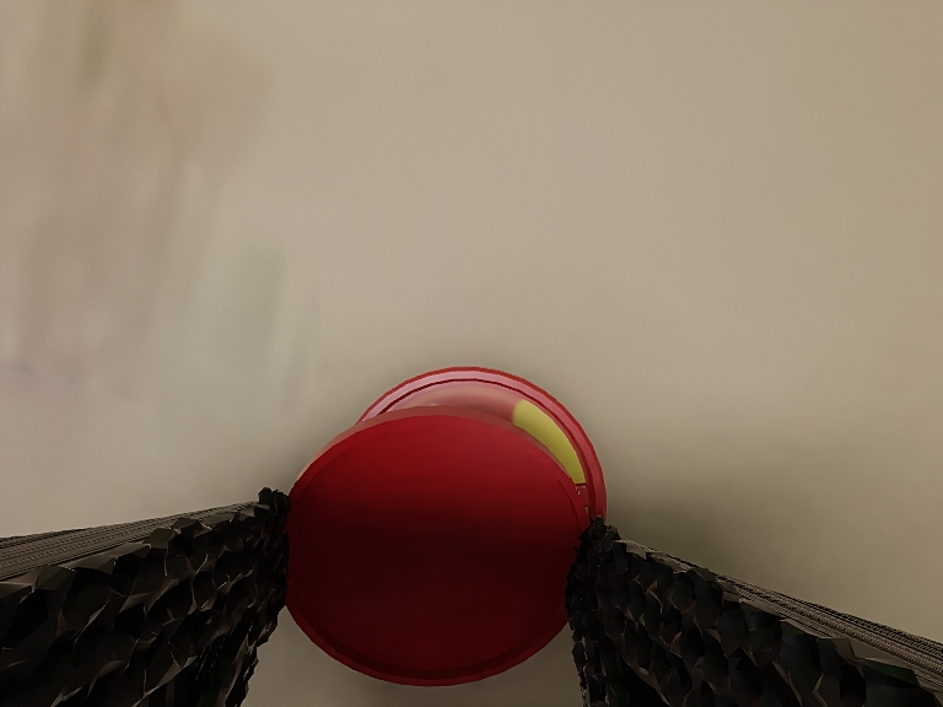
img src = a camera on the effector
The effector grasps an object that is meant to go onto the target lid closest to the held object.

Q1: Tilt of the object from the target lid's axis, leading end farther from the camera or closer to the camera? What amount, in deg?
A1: closer, 13 degrees

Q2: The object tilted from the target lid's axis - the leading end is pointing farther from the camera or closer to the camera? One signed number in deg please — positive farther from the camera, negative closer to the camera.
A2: -13

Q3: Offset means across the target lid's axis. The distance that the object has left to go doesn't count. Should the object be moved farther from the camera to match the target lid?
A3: No

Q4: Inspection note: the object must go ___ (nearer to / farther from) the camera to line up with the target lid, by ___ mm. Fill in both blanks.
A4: Nearer to, 5.0 mm

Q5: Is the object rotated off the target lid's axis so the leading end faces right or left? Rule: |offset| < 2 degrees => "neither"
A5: left

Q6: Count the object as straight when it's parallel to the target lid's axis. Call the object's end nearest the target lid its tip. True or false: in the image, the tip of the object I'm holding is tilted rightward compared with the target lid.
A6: False

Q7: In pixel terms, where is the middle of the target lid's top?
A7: (466, 506)

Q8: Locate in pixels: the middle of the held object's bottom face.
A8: (435, 544)

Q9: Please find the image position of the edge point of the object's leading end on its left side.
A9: (282, 517)

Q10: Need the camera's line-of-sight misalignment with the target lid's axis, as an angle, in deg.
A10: 18 degrees

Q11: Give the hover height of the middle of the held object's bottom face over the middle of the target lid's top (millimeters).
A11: 8.1 mm

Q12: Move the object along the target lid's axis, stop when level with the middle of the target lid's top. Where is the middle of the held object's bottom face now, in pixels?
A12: (441, 527)

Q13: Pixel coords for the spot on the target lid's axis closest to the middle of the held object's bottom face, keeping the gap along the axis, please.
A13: (463, 521)
